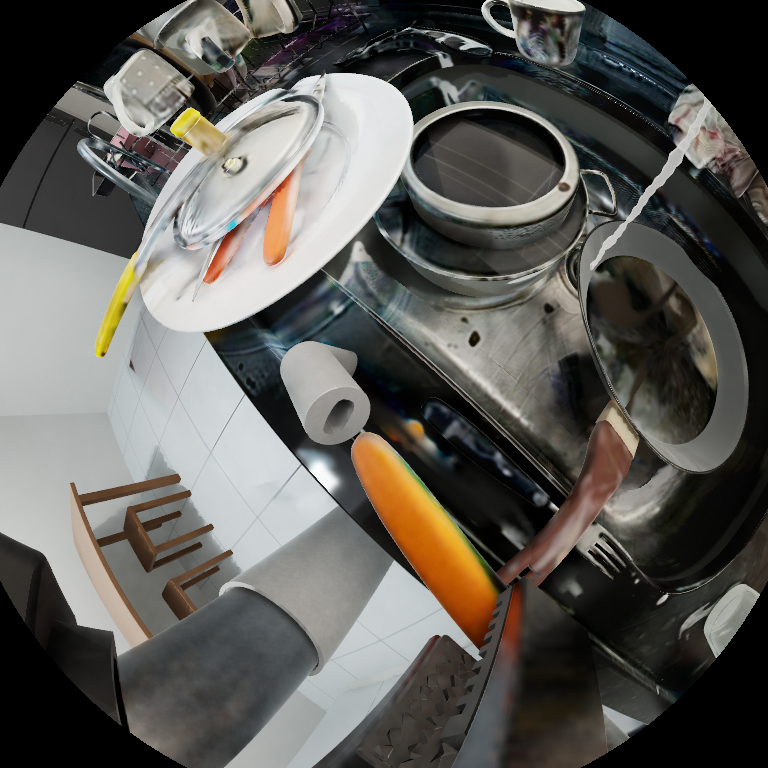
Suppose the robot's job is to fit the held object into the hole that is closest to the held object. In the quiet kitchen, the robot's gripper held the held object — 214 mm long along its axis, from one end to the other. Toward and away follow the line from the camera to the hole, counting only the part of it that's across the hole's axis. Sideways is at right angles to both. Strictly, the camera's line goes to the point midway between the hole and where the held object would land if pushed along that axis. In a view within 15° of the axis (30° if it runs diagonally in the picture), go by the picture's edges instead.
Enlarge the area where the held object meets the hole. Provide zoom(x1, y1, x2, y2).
zoom(240, 340, 520, 620)
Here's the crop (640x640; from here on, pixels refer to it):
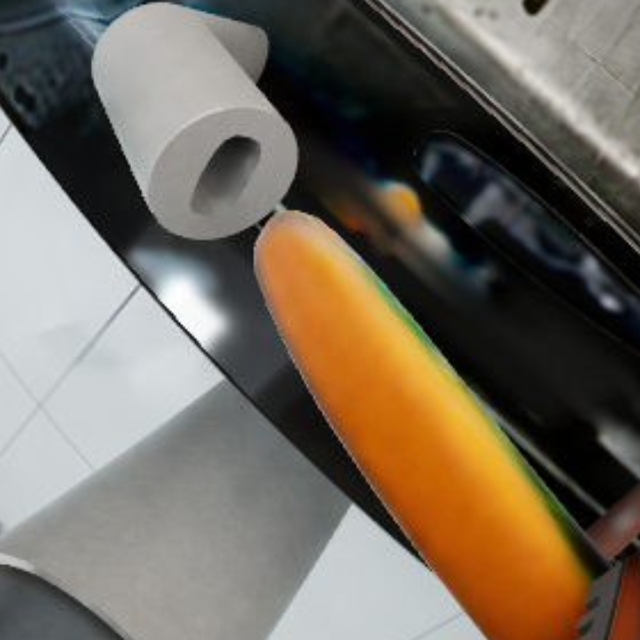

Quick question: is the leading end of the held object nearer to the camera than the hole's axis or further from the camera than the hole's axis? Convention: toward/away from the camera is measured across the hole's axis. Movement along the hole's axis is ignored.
Nearer
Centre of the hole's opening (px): [225, 177]
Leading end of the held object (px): [275, 231]
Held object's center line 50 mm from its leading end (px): [467, 499]
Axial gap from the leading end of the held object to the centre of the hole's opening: 22.2 mm
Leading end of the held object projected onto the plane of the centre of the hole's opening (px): [222, 151]
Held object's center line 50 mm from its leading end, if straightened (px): [470, 499]
